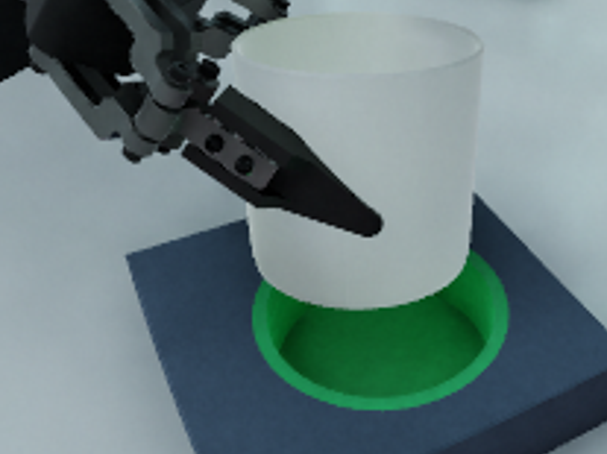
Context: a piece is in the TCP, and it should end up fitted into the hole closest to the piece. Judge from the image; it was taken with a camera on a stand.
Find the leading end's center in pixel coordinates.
(360, 252)
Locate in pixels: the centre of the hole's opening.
(379, 306)
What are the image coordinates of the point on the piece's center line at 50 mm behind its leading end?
(358, 119)
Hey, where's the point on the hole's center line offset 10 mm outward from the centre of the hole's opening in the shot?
(378, 286)
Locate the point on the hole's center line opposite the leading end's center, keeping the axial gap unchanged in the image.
(378, 286)
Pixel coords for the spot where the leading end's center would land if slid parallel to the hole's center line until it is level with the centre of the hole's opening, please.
(362, 272)
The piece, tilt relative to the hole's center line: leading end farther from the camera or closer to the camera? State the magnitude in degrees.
Closer, 13°
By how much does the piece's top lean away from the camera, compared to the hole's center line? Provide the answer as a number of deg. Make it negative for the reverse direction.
13
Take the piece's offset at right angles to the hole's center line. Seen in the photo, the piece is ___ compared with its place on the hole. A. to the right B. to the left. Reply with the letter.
B
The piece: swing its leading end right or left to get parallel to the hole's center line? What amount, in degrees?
Right, 1°
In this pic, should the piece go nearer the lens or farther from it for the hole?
Nearer
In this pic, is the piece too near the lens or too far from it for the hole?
Too far
